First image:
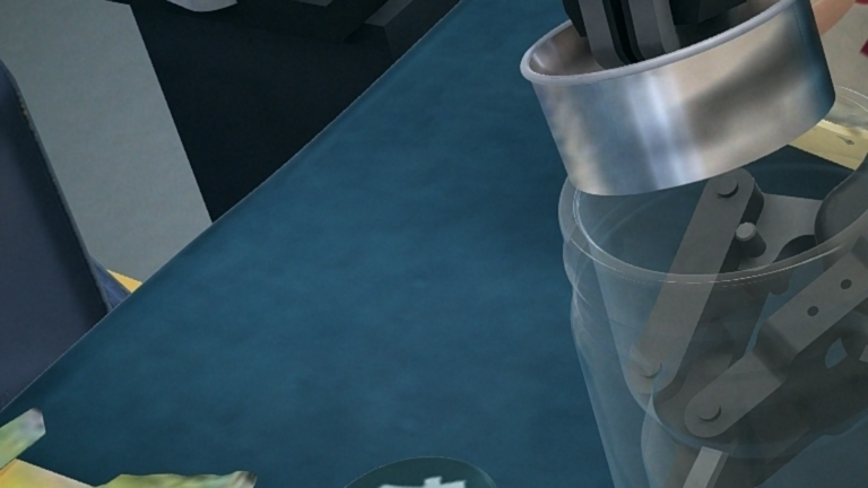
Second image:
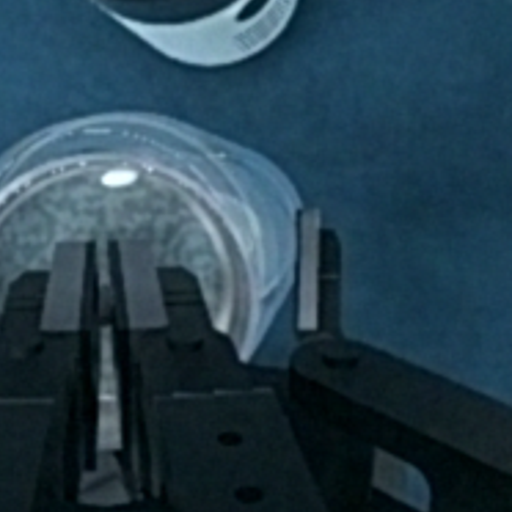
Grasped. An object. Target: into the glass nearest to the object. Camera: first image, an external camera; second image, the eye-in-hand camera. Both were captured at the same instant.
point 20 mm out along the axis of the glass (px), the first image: [710, 79]
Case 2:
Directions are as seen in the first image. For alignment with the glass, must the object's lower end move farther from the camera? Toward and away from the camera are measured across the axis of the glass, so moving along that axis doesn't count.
no
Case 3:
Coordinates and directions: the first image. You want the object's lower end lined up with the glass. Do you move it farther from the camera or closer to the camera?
closer
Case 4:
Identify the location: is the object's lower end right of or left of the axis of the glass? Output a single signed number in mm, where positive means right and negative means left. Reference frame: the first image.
-3.5
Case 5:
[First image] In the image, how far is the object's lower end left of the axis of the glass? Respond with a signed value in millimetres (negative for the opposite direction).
3.5
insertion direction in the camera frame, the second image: [0.24, -0.08, 0.97]
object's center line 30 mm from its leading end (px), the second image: [105, 322]
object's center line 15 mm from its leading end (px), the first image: [674, 54]
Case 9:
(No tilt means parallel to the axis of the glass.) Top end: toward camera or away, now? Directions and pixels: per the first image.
away
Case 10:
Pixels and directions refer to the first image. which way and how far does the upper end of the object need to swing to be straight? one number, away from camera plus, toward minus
-16°
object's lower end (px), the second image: [104, 275]
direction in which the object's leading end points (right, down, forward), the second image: [-0.01, -0.24, 0.97]
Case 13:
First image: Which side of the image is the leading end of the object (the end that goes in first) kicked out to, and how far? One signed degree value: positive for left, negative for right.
-6°
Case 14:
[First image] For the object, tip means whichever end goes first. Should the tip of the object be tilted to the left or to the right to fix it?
The tip should be tilted to the left.
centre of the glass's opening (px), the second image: [96, 276]
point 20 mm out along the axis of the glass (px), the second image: [66, 285]
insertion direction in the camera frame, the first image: [0.25, 0.79, 0.57]
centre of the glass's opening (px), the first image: [731, 175]
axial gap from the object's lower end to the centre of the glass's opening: 8.4 mm
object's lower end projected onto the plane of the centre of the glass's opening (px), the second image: [114, 271]
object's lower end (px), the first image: [701, 135]
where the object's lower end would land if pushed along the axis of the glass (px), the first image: [709, 174]
